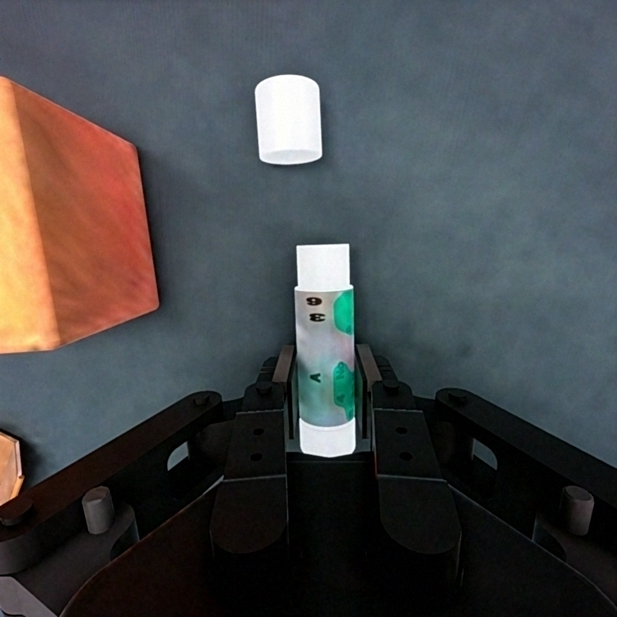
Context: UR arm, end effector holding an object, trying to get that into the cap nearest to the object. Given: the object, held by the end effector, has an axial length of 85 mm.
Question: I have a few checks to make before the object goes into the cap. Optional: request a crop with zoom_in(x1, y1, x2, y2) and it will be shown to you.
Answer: zoom_in(80, 70, 460, 450)
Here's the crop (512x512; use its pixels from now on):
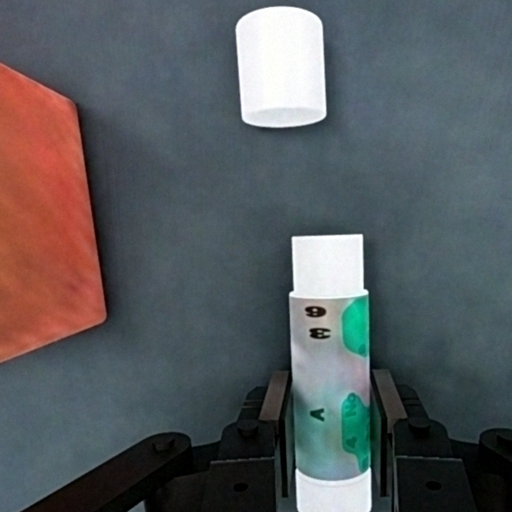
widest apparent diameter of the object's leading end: 70 px
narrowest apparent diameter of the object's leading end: 1 px
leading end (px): (327, 235)

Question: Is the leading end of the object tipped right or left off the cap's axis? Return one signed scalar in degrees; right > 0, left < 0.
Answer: 1

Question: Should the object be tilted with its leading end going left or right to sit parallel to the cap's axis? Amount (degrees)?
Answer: left, 1°
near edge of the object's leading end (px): (328, 235)
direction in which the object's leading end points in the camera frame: [-0.03, -0.98, -0.17]
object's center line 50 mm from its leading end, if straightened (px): (334, 401)
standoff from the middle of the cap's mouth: 33.3 mm
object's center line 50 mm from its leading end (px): (331, 401)

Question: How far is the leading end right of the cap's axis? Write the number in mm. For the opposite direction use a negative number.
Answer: 10.5

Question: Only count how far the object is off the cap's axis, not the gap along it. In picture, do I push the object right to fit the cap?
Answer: No

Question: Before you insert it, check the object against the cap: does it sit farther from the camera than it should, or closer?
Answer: Closer

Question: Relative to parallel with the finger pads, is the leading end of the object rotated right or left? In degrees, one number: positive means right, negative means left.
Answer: 0
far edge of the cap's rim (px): (286, 125)
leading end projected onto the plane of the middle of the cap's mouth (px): (321, 113)
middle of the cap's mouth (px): (284, 117)
